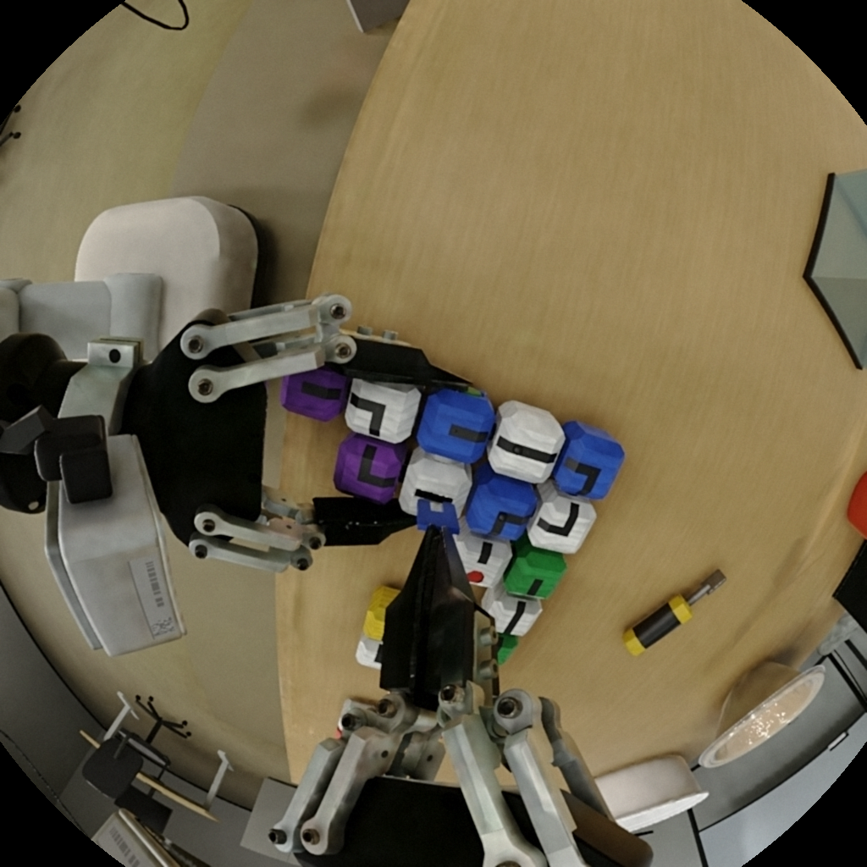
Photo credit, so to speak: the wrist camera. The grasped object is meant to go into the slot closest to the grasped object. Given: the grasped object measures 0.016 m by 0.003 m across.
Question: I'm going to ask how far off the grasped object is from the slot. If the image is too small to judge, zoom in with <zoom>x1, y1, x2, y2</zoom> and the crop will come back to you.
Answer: <zoom>390, 450, 490, 550</zoom>
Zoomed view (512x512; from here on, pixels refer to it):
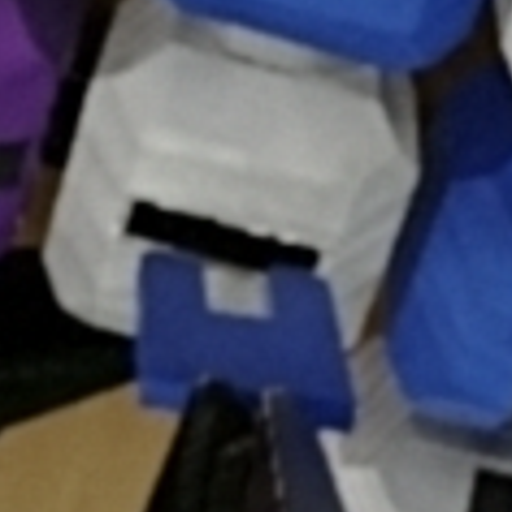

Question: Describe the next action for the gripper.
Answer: Tilt the grasped object's tail end 7 deg left, pivoting on its leading end. Turn it 5 deg clockwise, as seen from its tail end. Move the grasped object 0.9 mm left. Then slide it straight in.
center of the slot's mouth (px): [222, 245]
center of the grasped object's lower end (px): [230, 264]
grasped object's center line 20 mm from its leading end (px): [247, 391]
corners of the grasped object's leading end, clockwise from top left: [143, 240], [321, 265], [316, 287], [139, 262]
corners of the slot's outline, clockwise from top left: [133, 199], [324, 252], [310, 290], [121, 237]
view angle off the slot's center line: 29 deg
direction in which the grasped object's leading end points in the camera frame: [-0.06, -0.31, 0.95]
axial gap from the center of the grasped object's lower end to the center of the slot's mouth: 3.0 mm
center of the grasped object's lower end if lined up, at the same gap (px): [220, 262]
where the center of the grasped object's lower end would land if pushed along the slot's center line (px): [232, 247]
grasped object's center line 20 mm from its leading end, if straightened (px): [212, 394]
